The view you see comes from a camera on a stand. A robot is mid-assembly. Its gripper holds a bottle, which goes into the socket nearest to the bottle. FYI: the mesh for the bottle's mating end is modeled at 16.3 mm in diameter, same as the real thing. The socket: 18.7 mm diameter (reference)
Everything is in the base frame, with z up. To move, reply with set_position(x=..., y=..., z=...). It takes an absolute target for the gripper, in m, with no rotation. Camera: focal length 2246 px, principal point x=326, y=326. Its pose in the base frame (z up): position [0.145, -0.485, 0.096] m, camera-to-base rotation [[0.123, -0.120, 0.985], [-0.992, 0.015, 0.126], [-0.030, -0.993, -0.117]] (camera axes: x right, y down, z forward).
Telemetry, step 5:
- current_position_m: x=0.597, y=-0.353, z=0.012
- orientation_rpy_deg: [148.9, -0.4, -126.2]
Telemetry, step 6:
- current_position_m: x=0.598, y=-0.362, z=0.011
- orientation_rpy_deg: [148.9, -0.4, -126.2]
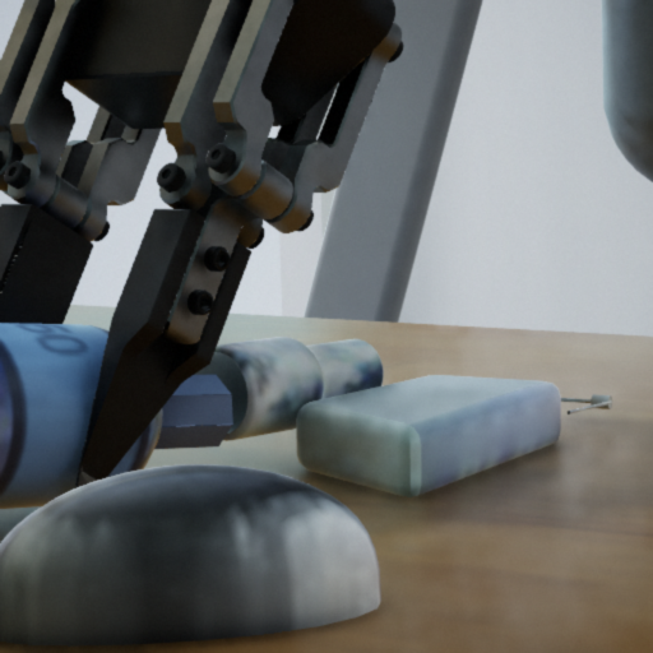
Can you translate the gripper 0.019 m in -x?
set_position(x=0.579, y=-0.362, z=0.011)
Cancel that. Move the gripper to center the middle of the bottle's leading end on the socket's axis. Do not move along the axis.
set_position(x=0.600, y=-0.359, z=0.014)
